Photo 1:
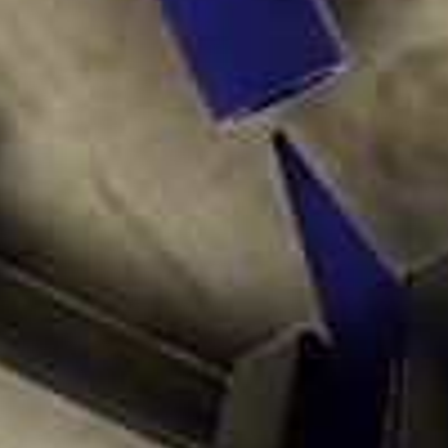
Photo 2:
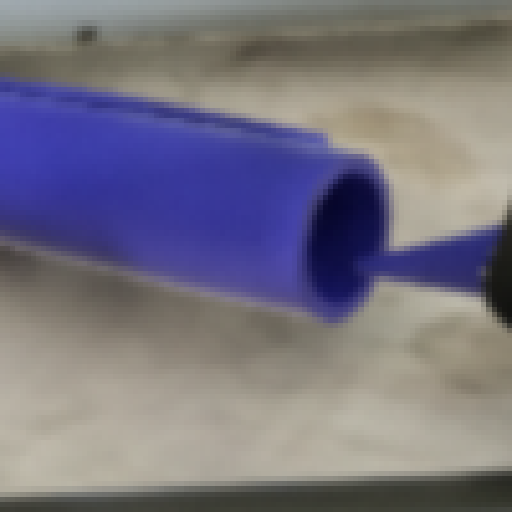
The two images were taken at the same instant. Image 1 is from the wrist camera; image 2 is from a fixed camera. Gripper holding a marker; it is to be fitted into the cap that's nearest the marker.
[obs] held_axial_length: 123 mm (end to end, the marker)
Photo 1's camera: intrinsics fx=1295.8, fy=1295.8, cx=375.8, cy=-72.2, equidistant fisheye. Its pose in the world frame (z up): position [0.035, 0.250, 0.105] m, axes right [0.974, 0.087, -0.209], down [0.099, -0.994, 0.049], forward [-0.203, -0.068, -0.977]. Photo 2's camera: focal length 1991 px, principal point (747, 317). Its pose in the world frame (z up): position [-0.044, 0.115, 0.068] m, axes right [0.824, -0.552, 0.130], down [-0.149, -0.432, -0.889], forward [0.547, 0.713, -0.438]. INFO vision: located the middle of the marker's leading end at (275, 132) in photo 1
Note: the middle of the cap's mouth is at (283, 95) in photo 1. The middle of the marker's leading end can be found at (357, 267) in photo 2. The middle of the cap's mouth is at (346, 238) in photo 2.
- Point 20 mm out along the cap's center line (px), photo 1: (398, 326)
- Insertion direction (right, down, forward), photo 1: [-0.45, -0.88, 0.15]
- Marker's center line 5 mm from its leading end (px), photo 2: (423, 265)
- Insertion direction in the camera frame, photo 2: [-0.92, -0.19, 0.33]
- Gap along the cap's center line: 2.3 mm
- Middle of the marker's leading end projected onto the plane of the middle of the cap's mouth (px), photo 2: (328, 261)
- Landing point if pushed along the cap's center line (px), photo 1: (263, 106)
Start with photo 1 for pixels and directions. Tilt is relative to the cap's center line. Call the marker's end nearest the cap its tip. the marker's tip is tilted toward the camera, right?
no
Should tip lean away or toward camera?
toward
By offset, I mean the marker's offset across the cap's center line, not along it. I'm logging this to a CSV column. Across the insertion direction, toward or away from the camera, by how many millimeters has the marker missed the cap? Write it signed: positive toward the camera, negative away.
-1.6
